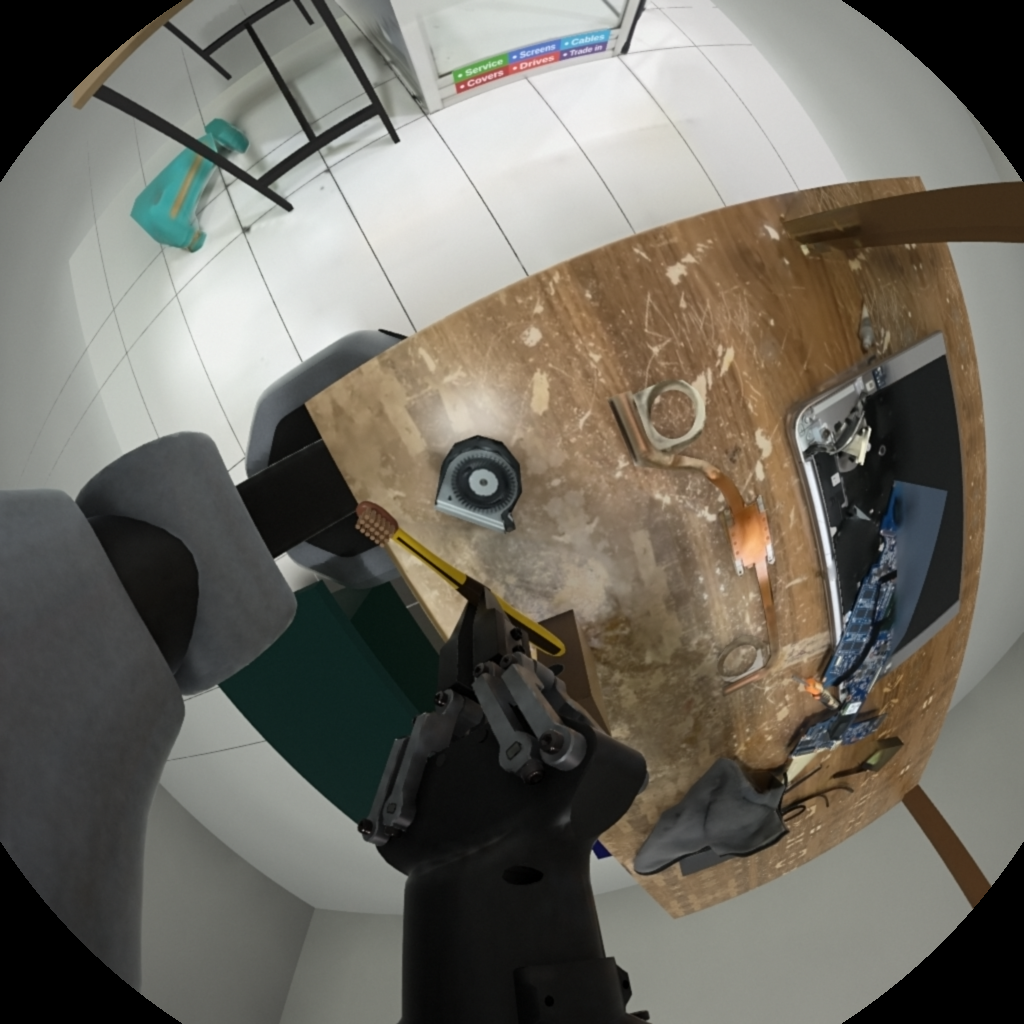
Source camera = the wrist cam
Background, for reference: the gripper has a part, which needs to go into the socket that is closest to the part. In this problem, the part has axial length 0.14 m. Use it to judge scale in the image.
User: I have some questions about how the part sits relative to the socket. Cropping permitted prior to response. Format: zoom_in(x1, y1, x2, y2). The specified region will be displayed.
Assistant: zoom_in(500, 590, 610, 700)
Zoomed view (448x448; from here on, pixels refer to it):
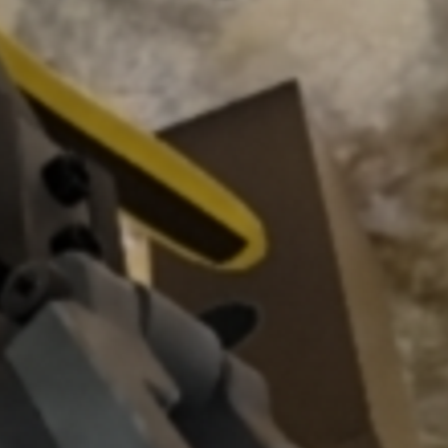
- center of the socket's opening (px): (217, 329)
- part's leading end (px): (253, 255)
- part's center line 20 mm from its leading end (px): (164, 195)
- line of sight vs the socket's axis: 53.3°
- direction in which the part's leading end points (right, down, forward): [0.67, 0.60, 0.44]
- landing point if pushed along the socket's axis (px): (283, 315)

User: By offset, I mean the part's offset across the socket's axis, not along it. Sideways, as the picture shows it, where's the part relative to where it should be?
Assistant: Too far right

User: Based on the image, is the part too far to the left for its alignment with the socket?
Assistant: No

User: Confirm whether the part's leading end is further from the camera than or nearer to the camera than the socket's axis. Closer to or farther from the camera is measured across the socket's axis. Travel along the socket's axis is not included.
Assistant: nearer

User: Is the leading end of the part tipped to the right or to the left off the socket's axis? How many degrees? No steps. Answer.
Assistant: 21.5° right

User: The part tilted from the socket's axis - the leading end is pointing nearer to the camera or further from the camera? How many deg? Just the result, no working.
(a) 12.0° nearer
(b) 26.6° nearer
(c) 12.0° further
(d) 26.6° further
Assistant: c

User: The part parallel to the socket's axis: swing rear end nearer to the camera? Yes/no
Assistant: no
